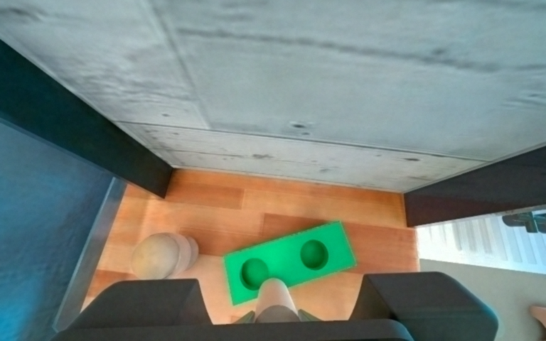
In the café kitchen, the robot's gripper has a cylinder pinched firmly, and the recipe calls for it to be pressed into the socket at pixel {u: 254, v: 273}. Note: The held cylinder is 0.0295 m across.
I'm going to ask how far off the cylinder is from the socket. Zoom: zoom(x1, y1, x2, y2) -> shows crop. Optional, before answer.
zoom(200, 211, 330, 341)
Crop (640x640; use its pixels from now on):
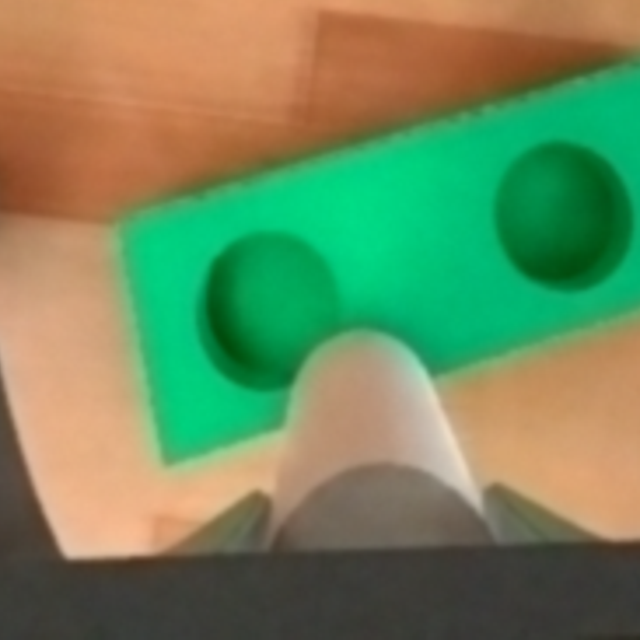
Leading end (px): (362, 412)
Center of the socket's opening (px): (267, 309)
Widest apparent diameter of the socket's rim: 161 px
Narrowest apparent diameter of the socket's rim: 143 px
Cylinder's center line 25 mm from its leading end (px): (366, 448)
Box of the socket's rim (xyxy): [195, 230, 339, 391]
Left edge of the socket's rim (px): (195, 309)
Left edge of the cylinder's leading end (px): (288, 413)
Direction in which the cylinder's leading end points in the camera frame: [-0.03, 0.34, 0.94]
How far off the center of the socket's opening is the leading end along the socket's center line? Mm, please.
Can't tell exactly from nearly end-on: about 0 to 14 mm. A look from the side would settle it.
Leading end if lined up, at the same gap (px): (266, 312)
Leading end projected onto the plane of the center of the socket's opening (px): (362, 407)
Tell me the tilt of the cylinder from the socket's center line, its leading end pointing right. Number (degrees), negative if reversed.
-1
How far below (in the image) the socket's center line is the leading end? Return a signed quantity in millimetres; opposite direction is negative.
18
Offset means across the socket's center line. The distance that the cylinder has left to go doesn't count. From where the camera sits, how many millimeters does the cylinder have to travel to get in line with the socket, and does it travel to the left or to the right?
20 mm, to the left
